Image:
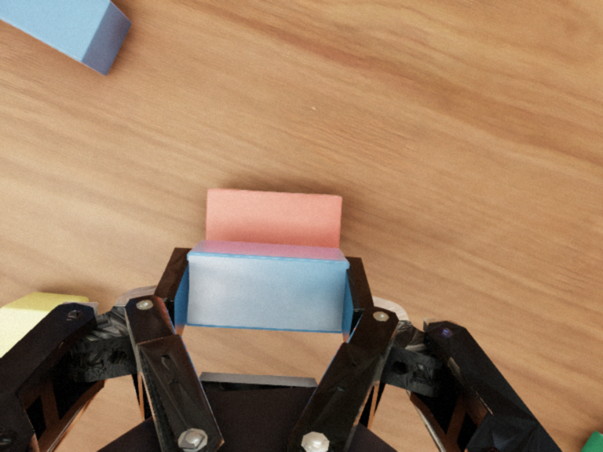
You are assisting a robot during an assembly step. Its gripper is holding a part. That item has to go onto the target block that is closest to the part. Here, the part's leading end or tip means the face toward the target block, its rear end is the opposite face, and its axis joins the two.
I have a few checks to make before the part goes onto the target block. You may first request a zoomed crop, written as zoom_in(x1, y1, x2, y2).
zoom_in(170, 130, 440, 400)
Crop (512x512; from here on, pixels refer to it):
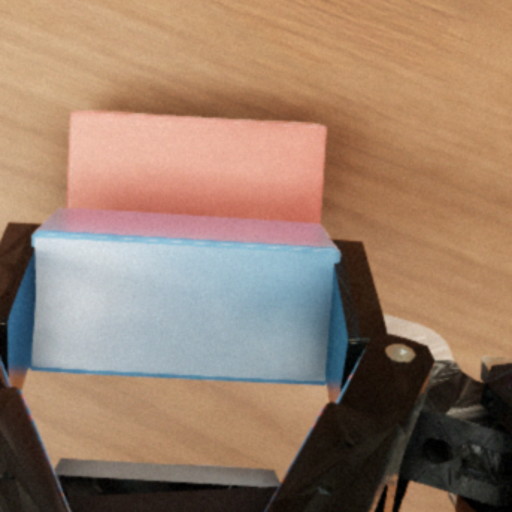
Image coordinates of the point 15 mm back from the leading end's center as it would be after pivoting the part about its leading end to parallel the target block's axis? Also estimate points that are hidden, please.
(183, 290)
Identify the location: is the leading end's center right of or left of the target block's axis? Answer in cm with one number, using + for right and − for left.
-0.16
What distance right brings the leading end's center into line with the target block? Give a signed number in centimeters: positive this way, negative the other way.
0.16
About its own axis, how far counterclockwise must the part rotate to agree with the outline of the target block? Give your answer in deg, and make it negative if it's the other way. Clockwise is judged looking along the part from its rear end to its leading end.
1
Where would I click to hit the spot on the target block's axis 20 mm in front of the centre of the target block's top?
(191, 188)
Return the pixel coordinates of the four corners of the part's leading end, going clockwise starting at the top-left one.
(54, 206), (324, 222), (314, 343), (49, 330)
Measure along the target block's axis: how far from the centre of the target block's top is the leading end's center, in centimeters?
Can't tell exactly from nearly end-on: about 0.80 to 3.00 cm. A side view would help.
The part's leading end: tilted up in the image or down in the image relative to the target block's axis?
Up
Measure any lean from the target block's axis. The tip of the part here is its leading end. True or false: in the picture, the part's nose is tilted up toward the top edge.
True
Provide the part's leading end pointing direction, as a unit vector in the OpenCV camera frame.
[-0.05, -0.12, 0.99]
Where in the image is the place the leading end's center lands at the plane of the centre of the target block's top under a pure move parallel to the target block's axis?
(188, 267)
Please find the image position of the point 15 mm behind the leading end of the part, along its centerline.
(185, 292)
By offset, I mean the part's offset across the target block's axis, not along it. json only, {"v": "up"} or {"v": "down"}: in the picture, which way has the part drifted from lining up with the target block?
{"v": "down"}
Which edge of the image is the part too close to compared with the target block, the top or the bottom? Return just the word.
bottom
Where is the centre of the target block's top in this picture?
(195, 180)
